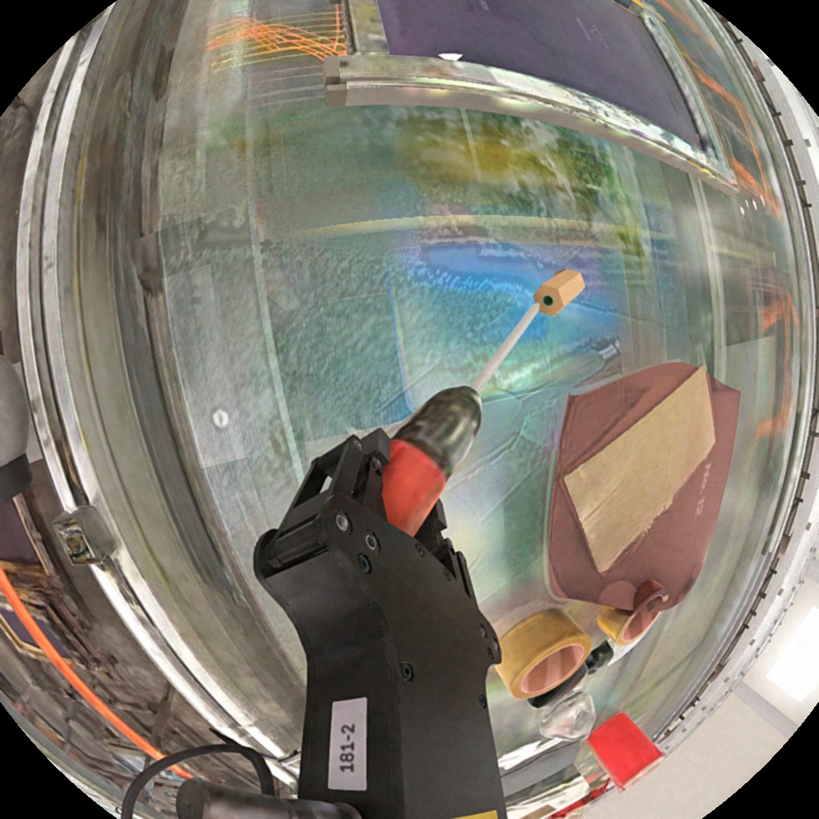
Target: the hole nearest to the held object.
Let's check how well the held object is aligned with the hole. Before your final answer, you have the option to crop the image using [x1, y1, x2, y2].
[490, 270, 590, 370]
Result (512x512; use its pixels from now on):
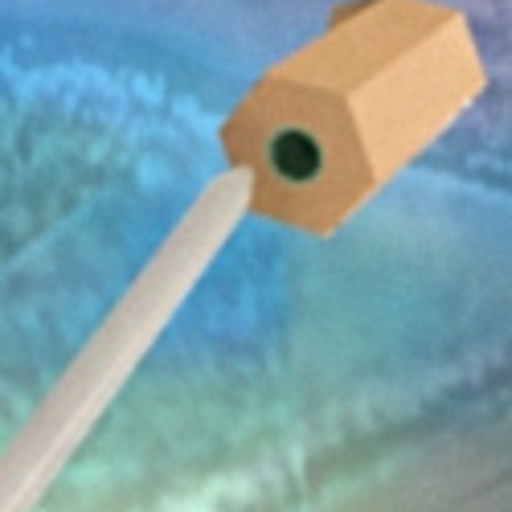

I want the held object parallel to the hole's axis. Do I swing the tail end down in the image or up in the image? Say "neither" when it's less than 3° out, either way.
up

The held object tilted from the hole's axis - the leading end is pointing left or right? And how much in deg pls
4° left

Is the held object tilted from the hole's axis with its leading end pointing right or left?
left

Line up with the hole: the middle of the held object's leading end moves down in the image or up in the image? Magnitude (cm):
0.4 cm up

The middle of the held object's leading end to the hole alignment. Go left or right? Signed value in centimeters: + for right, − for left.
+0.5

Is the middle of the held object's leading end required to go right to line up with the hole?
yes
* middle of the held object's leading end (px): (246, 171)
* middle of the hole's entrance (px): (295, 155)
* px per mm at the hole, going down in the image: 7.1
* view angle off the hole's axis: 27°
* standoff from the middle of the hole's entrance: 0.2 cm
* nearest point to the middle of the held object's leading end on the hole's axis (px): (289, 160)
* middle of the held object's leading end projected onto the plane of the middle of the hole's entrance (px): (253, 166)
